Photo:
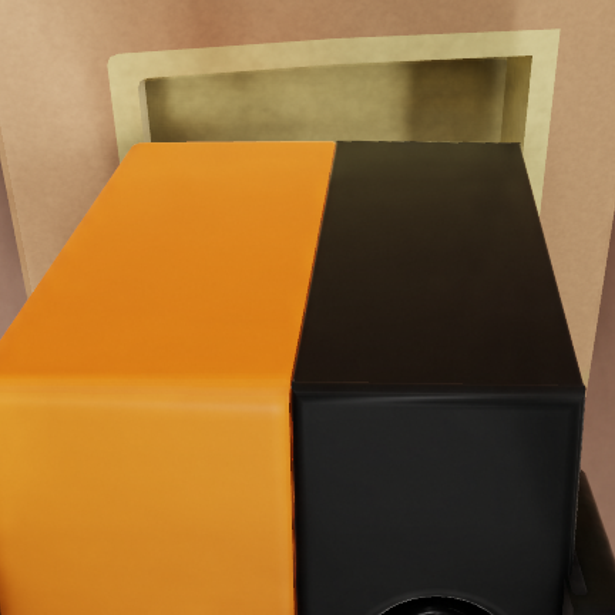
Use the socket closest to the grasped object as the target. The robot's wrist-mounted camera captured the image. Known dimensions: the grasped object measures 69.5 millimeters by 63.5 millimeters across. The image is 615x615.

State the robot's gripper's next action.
Swing the grasped object's back end 8° to the right and 15° further from the camera, pivoting on its leading end. Move the grasped object 0.0045 m to the right and 0.0077 m nearer to the camera. Then slide it straight in.

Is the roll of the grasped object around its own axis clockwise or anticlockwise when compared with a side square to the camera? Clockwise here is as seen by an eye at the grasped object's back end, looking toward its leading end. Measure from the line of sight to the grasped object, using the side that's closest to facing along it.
anticlockwise

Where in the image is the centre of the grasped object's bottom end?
(329, 325)

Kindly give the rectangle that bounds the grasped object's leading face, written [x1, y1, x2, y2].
[135, 135, 519, 495]

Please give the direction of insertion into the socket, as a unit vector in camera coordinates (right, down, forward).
[-0.15, -0.54, 0.83]

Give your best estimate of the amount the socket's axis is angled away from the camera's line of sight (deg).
37°

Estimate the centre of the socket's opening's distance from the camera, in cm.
21.2 cm

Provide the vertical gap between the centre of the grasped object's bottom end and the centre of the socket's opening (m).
0.0138 m

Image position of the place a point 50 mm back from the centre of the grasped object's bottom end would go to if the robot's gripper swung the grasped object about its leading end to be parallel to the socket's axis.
(367, 562)

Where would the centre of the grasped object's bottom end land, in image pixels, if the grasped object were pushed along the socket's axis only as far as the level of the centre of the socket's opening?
(321, 275)
